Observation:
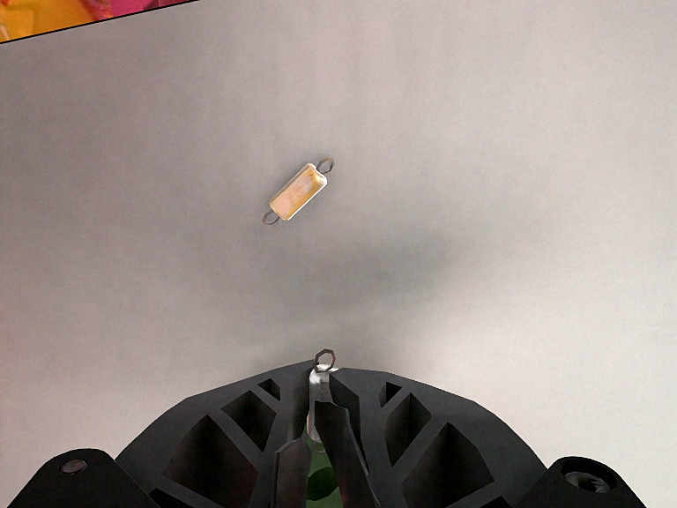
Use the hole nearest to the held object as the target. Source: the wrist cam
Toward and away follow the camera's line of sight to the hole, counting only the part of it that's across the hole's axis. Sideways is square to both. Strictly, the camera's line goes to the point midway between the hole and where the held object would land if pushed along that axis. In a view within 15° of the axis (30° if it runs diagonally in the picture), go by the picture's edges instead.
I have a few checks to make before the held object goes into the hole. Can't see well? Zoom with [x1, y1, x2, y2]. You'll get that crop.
[210, 308, 410, 508]
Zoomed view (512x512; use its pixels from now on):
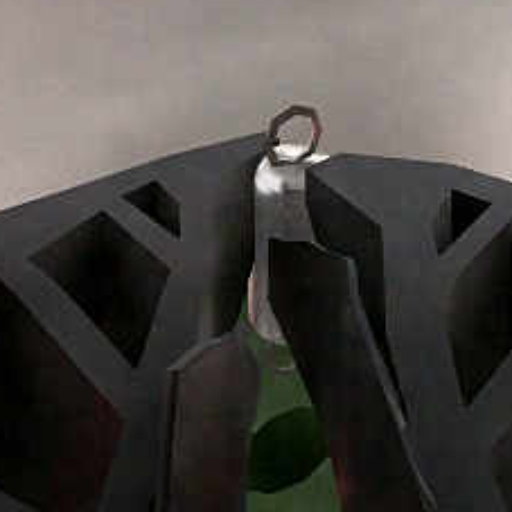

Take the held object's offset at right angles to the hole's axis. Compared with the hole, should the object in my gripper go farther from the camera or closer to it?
It should go closer to the camera.

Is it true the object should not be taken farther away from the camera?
Yes

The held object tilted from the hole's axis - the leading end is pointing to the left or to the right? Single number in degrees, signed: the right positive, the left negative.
-24

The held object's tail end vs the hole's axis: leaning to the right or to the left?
Right
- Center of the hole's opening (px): [286, 448]
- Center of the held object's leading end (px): [291, 375]
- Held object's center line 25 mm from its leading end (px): [293, 119]
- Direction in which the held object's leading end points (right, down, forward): [-0.01, 0.96, 0.28]
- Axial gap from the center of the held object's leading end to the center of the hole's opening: 4.0 mm
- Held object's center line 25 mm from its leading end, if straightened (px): [166, 149]
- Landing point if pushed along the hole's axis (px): [310, 409]
